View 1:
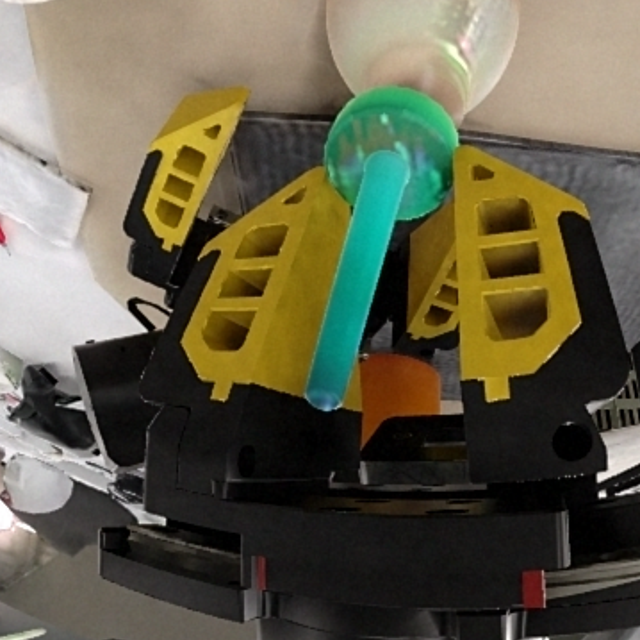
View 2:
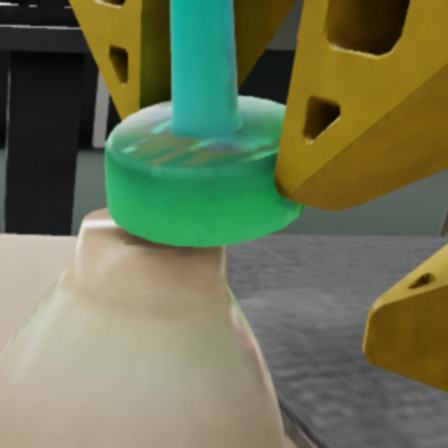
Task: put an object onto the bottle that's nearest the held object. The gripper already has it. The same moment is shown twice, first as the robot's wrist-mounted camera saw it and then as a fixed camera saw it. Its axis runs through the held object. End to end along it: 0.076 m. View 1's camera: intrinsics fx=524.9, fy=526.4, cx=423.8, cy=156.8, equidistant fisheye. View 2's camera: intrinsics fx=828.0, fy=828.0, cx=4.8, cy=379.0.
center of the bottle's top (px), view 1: (416, 111)
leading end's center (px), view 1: (395, 143)
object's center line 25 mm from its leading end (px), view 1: (377, 201)
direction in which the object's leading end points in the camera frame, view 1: [0.11, -0.50, 0.86]
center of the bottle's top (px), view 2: (152, 226)
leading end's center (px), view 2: (204, 201)
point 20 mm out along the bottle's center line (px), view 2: (168, 105)
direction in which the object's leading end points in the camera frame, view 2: [0.14, 0.79, 0.60]
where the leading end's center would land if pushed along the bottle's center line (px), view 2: (199, 234)
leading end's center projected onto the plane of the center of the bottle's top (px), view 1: (397, 129)

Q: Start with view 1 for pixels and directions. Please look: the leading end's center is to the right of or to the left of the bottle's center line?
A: left

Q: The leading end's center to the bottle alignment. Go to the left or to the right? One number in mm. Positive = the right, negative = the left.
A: 4.6

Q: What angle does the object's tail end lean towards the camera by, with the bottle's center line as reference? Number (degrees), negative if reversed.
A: 12

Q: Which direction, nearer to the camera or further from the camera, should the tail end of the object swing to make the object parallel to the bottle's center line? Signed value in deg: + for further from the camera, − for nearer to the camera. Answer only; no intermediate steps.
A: 12

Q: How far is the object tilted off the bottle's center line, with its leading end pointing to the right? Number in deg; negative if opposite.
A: 6

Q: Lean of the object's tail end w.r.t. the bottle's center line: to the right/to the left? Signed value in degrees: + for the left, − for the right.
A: 6

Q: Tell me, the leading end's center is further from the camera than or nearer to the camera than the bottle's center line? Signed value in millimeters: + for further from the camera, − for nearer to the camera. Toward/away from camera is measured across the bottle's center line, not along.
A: 6.6

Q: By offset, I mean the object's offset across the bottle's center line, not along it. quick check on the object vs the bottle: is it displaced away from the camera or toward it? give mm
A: away from the camera, 6.6 mm

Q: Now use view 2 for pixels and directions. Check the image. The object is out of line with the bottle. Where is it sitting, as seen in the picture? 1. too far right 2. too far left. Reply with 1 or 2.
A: 1
